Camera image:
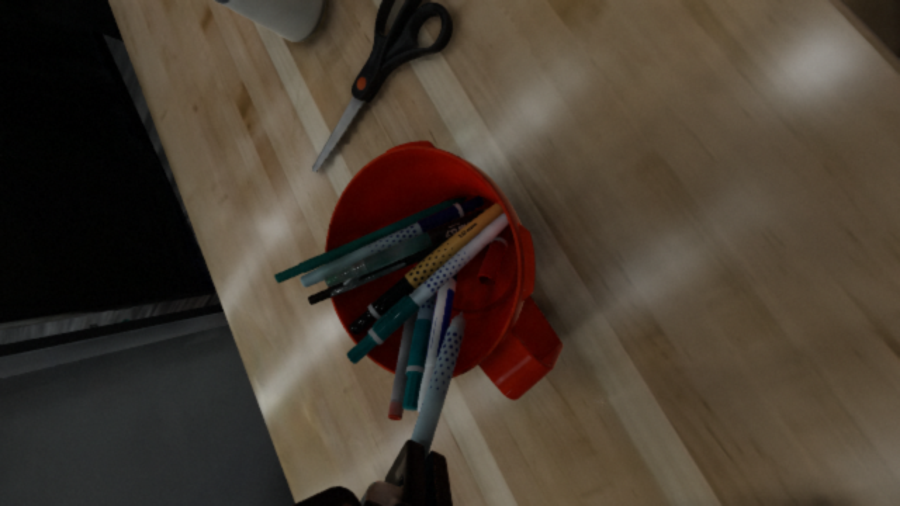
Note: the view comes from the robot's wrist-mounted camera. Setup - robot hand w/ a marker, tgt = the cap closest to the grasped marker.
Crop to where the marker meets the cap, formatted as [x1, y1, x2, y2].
[410, 220, 560, 370]
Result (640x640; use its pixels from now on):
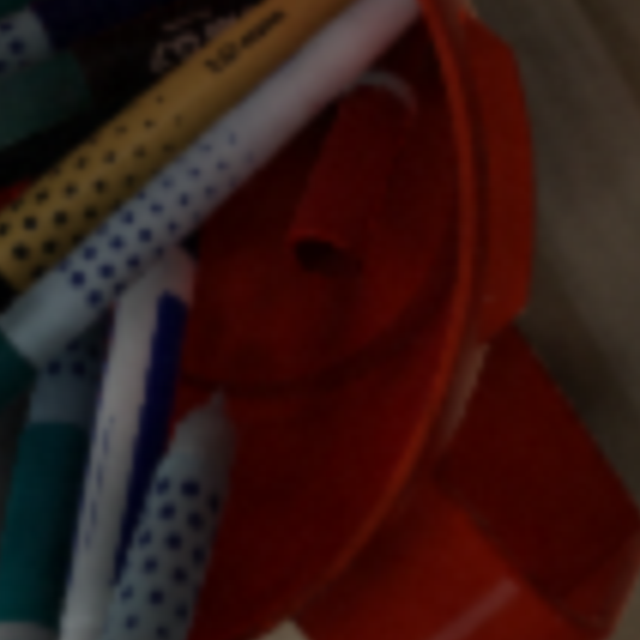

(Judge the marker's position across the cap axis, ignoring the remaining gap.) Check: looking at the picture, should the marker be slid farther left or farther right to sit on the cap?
Farther right

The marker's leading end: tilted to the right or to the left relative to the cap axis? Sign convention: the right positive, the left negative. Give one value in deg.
-4

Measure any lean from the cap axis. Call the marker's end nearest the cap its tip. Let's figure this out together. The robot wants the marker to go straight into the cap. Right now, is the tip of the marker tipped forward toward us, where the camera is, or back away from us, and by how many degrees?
Back away from us, 12 degrees.

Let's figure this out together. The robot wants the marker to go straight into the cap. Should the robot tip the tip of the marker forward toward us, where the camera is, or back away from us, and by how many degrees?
Forward toward us, 12 degrees.
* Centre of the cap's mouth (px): (321, 256)
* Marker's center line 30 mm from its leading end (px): (164, 573)
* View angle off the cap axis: 58°
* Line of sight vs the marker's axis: 53°
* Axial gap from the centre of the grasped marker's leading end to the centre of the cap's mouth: 26.1 mm
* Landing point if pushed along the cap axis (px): (280, 245)
